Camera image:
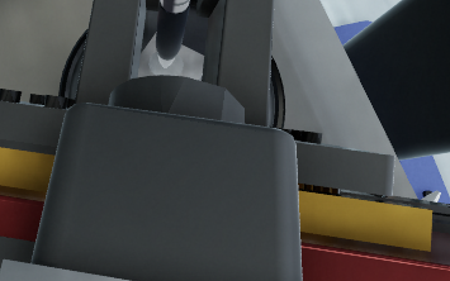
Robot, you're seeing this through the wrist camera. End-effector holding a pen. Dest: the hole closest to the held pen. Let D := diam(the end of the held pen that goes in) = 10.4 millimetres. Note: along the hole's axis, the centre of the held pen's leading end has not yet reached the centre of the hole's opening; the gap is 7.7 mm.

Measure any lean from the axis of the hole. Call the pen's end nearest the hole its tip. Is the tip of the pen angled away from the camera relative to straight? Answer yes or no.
yes
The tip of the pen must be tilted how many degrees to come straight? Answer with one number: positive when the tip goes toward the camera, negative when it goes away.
+7°
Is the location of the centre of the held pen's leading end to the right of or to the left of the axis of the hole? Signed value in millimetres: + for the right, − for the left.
-0.3
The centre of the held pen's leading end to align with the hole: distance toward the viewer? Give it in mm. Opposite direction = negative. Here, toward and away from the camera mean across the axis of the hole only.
-6.0
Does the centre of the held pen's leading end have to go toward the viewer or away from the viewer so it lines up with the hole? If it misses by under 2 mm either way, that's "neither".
away
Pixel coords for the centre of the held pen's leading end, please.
(165, 65)
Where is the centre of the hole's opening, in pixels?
(166, 63)
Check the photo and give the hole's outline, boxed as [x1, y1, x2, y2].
[148, 49, 183, 78]
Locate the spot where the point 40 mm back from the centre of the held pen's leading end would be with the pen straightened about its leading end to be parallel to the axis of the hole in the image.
(173, 7)
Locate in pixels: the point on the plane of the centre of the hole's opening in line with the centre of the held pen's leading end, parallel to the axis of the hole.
(163, 74)
